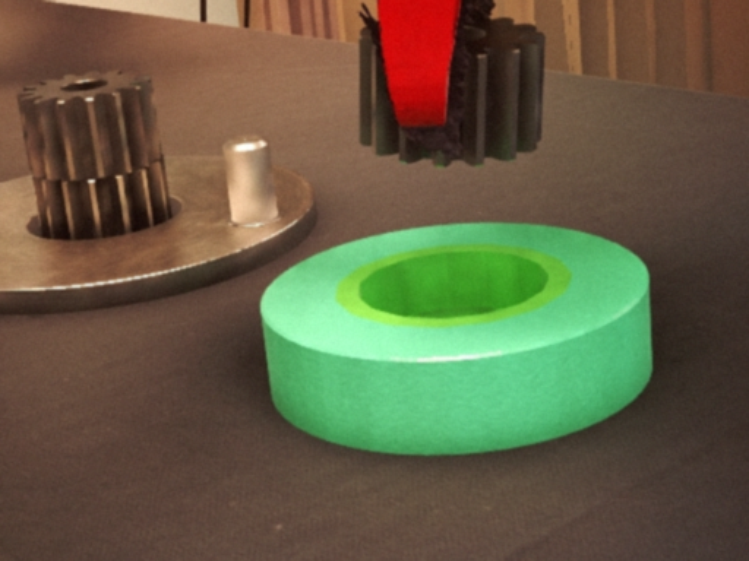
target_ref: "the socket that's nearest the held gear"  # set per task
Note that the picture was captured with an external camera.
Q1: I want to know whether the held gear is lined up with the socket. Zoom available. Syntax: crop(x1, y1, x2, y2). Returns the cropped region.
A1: crop(260, 90, 600, 430)
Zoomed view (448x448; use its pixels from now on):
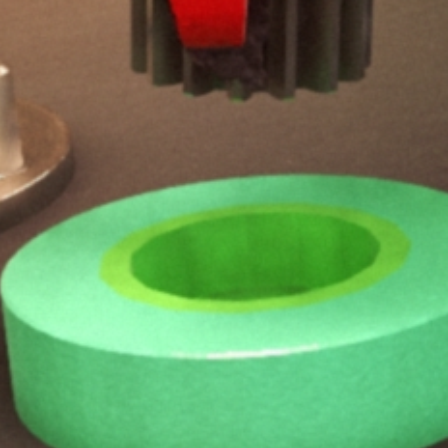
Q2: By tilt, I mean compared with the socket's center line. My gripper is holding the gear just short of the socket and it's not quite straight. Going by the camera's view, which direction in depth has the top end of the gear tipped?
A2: Toward the camera
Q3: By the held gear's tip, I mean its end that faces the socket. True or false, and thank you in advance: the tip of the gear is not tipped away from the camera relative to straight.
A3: False
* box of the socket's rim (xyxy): [129, 212, 381, 300]
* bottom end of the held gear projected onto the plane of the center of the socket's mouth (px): [264, 253]
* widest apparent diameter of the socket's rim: 253 px
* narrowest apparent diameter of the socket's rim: 86 px
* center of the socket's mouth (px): [253, 254]
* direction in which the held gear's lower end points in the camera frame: [0.00, 0.93, 0.38]
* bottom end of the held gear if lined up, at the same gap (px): [238, 65]
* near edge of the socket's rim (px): [257, 300]
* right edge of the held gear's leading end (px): [370, 65]
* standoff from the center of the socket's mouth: 35.7 mm
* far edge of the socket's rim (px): [250, 213]
